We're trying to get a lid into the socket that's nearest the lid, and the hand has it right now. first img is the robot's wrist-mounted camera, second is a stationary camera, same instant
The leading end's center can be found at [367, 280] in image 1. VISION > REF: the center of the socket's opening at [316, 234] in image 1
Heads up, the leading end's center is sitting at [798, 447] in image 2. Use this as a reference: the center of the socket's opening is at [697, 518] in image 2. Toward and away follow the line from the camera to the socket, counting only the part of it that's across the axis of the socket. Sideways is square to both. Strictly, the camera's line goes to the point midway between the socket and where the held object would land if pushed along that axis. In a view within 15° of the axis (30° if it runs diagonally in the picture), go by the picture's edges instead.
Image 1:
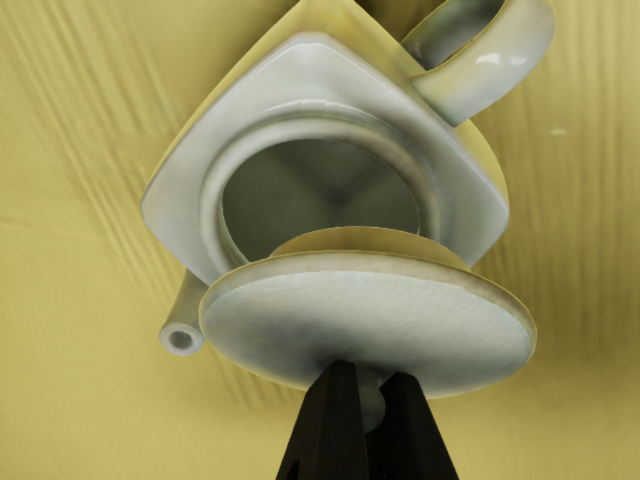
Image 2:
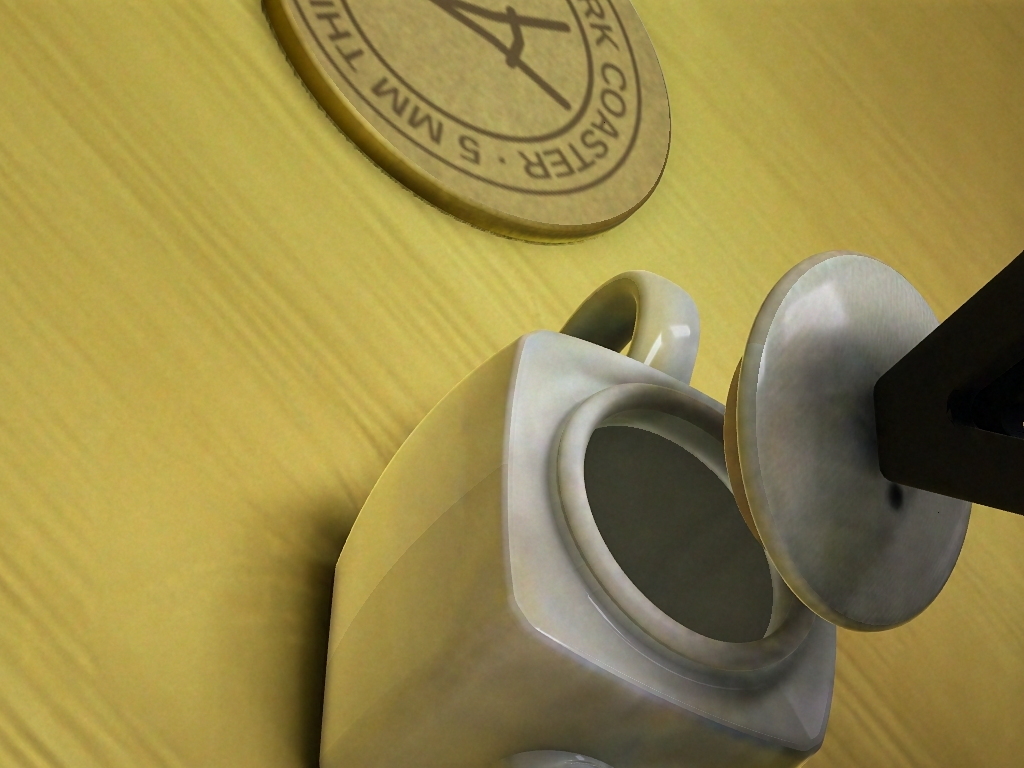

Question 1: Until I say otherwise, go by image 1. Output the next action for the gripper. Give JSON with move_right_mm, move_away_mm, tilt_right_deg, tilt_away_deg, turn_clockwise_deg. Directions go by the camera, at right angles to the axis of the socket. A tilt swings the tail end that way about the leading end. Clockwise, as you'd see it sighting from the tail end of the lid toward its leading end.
{"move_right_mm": -10.4, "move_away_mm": 1.4, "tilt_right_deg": -1, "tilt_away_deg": -25, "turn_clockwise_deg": 0}
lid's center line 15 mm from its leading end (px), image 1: [362, 360]
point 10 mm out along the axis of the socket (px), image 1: [311, 264]
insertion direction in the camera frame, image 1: [0.09, -0.55, 0.83]
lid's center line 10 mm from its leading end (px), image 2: [853, 441]
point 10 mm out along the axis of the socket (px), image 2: [740, 484]
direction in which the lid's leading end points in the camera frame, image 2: [-0.74, 0.11, 0.66]
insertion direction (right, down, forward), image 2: [-0.59, 0.51, 0.63]
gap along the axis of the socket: 14.8 mm
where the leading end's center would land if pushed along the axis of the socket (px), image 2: [735, 497]
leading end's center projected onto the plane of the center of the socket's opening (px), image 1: [369, 234]
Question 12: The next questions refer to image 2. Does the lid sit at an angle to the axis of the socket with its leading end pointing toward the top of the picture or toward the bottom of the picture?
up
